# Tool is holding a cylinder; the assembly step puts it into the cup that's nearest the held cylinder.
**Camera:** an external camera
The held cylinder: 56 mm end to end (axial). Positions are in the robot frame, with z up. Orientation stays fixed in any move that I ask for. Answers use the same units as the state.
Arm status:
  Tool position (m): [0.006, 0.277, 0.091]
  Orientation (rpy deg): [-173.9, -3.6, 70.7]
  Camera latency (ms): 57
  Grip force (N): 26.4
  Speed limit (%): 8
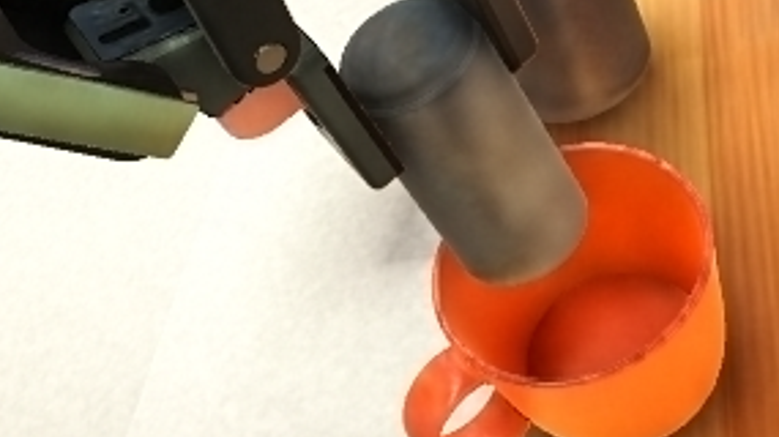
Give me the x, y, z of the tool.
[0.006, 0.277, 0.091]

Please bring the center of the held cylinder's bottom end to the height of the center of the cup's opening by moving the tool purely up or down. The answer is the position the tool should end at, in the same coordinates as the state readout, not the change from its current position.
[0.006, 0.277, 0.082]

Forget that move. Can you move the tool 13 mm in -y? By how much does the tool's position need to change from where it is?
[0.000, -0.013, 0.000]
